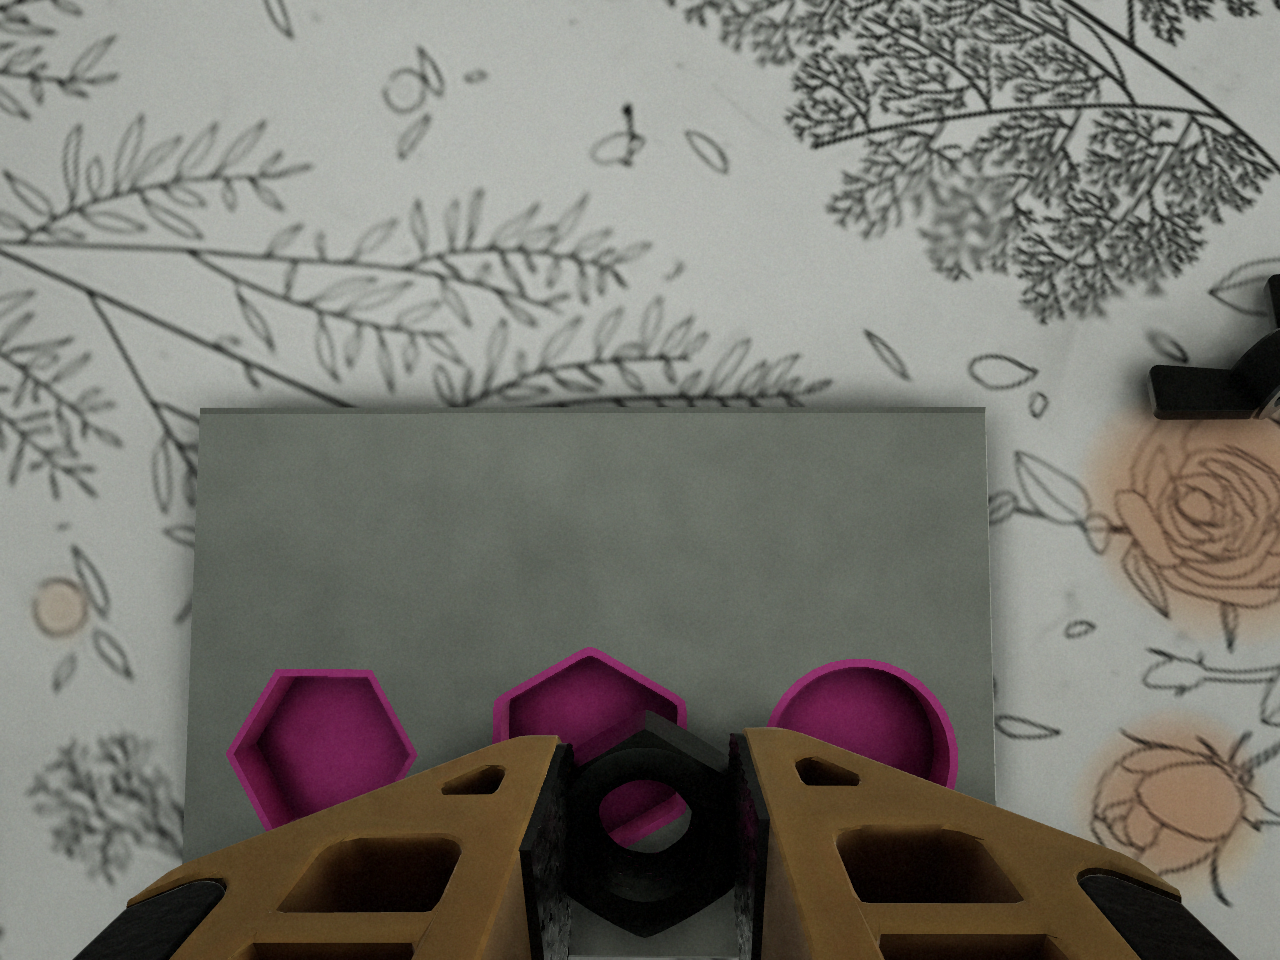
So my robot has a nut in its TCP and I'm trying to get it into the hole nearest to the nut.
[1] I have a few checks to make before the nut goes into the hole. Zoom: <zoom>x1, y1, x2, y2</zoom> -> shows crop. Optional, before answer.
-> <zoom>460, 470, 950, 960</zoom>
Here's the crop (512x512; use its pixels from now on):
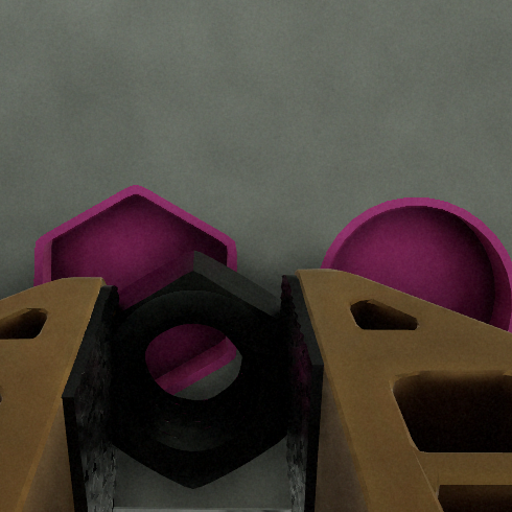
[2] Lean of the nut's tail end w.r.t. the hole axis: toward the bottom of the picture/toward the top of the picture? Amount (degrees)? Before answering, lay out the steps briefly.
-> Leading end at [194, 346]
10 mm back along its center line: [193, 381]
If it were straight, that would be at [192, 376]
The difference has a component of 5.2 px toward the bottom of the picture
At about 11.27 px/mm, that's 5.2 / 11.27 = 0.5 mm
Its tail end leans asin(0.5 / 10) = 3° that way, so its leading end points toward the top of the picture
Answer: 3° down
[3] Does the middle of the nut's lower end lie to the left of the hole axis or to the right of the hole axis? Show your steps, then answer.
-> Leading end at [194, 346], hole at [135, 298]
Gap along the axis ≈ 10.2 mm
Pushed straight in, it lands at [195, 321]
Its miss has a component of 60.1 px to the right
Scale that way ≈ 8.91 px/mm
Offset = 60.1 / 8.91 = 6.7 mm
Answer: right
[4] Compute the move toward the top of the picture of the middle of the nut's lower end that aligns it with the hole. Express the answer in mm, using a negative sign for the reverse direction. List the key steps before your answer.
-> Leading end at [194, 346], hole at [135, 298]
Gap along the axis ≈ 10.2 mm
Pushed straight in, it lands at [195, 321]
Its miss has a component of 22.9 px toward the bottom of the picture
Scale that way ≈ 9.1 px/mm
Offset = 22.9 / 9.1 = 2.5 mm
Answer: 2.5
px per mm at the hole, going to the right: 8.9
